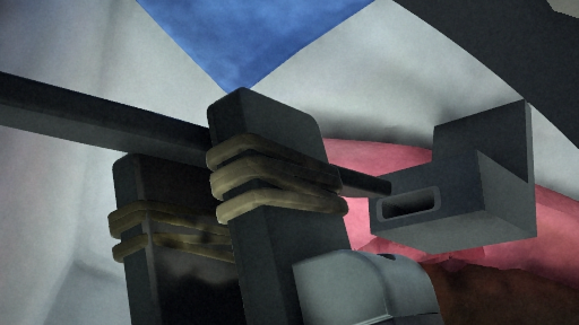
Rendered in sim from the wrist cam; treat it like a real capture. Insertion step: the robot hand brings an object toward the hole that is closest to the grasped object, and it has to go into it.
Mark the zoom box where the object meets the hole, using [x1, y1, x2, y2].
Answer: [300, 70, 480, 250]
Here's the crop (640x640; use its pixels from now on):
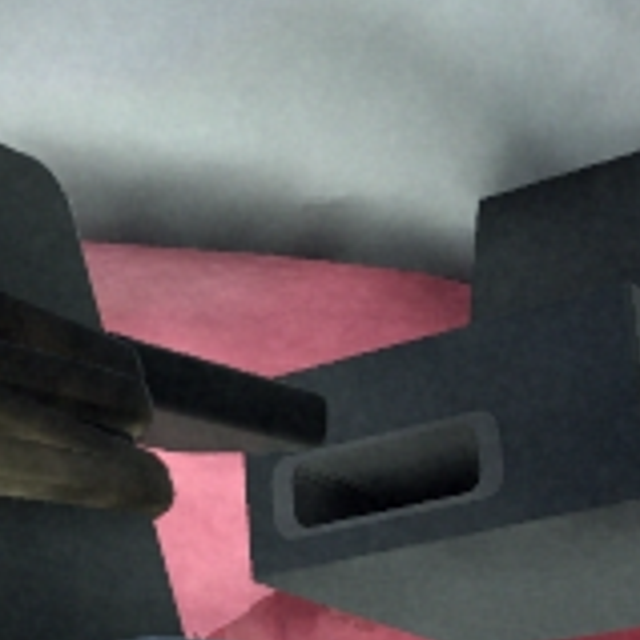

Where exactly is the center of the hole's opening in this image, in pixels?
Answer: x=383, y=476

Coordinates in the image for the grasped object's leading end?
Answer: x=263, y=427

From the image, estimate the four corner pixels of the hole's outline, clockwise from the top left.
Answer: x=290, y=463, x=475, y=419, x=482, y=490, x=295, y=530

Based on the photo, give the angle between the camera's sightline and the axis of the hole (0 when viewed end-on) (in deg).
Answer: 32.2

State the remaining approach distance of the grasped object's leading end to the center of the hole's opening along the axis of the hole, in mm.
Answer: 15.4 mm

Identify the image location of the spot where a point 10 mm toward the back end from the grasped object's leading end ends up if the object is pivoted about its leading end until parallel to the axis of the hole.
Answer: x=179, y=391

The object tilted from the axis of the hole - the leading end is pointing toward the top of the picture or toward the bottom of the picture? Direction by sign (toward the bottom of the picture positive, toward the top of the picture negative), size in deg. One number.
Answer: -4.9

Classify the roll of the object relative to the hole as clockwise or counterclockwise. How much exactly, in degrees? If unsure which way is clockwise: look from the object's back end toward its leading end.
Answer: 10.0° clockwise

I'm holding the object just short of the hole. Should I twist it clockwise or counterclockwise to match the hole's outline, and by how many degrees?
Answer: Counterclockwise, 10.0 degrees.

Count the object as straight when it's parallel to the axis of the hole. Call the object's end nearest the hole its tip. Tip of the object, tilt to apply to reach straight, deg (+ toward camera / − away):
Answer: 4.8°

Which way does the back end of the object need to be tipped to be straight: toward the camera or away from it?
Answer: The back end needs to be tipped away from the camera.
